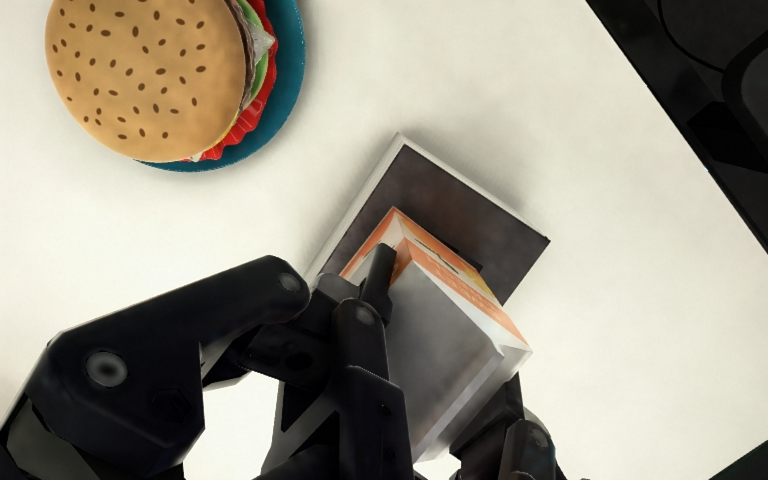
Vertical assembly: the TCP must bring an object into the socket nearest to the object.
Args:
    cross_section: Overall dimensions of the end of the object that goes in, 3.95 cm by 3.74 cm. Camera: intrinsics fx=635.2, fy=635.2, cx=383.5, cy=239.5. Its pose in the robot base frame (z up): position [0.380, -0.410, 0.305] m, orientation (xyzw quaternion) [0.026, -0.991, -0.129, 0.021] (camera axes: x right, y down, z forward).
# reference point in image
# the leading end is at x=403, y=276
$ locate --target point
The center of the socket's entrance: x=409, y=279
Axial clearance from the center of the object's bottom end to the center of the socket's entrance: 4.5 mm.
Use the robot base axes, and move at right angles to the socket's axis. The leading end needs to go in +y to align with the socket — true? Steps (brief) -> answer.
Move right ≈ 1.9 mm, along [-0.96, -0.27, 0.00]
Move away from the camera ≈ 3.3 mm, along [-0.27, 0.96, 0.00]
y: 1.9 × -0.27 + 3.3 × 0.96 = 2.7 mm
Final answer: yes
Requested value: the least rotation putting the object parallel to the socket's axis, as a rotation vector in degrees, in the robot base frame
[-2, 1, 0]
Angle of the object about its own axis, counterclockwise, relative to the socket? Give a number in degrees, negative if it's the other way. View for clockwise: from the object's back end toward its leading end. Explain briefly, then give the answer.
Across its leading end, its midline runs from x=373, y=314 to x=435, y=237
Matched to the socket, that would run from x=376, y=316 to x=432, y=235
So it's rolled about 5° clockwise
Final answer: -5
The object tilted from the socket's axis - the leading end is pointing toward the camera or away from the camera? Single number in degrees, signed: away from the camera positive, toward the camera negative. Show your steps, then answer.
If it were straight, the object would be seen about 19° from end-on
It's seen about 17° from end-on
Its back end leans 19 - 17 = 2° toward the camera, so its leading end points away from the camera
Final answer: +2
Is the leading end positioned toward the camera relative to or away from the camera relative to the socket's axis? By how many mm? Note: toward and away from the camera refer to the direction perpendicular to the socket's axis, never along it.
3.3 mm toward
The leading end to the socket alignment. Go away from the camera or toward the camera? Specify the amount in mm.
3.3 mm away
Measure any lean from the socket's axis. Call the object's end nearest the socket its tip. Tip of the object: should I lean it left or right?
Right.
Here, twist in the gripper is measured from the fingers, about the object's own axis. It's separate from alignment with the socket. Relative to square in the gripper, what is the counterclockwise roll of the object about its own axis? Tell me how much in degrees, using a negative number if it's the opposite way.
-1
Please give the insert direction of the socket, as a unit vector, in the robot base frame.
[0.00, 0.00, -1.00]
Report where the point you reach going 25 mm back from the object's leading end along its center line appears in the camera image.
x=410, y=297
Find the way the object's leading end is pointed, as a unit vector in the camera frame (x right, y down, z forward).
[-0.06, -0.22, 0.97]
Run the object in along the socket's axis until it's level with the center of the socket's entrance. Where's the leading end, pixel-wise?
x=403, y=273
